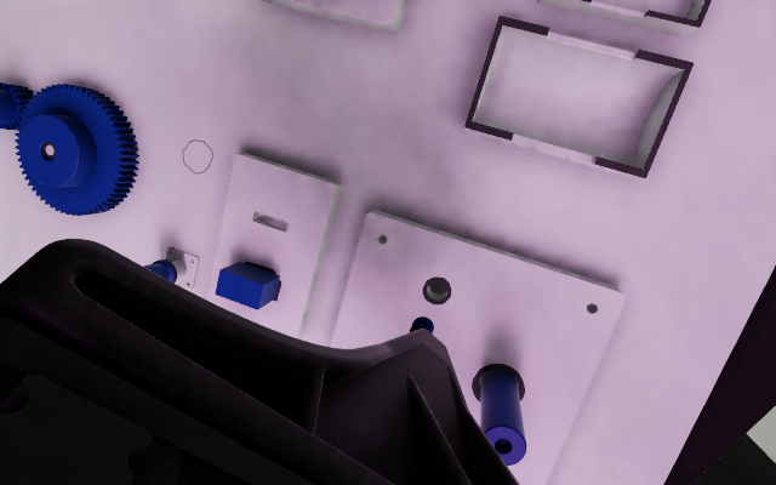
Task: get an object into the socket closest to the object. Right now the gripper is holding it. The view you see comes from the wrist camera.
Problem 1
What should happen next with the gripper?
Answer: Tilt the object's rear end 8° closer to the camera, pivoting on its leading end. Move the object 4.9 mm closer to the camera. Then slide it straight in.
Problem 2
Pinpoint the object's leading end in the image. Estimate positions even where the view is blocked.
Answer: (423, 326)
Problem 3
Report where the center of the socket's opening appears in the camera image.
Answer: (437, 291)
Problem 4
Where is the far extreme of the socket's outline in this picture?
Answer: (433, 300)
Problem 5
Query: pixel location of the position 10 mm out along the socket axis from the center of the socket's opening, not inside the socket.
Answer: (434, 297)
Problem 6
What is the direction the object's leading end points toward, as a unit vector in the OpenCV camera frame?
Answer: [0.24, -0.31, 0.92]
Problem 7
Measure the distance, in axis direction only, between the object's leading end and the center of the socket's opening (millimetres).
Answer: 30.6
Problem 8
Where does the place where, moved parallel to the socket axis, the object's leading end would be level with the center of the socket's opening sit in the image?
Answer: (432, 300)
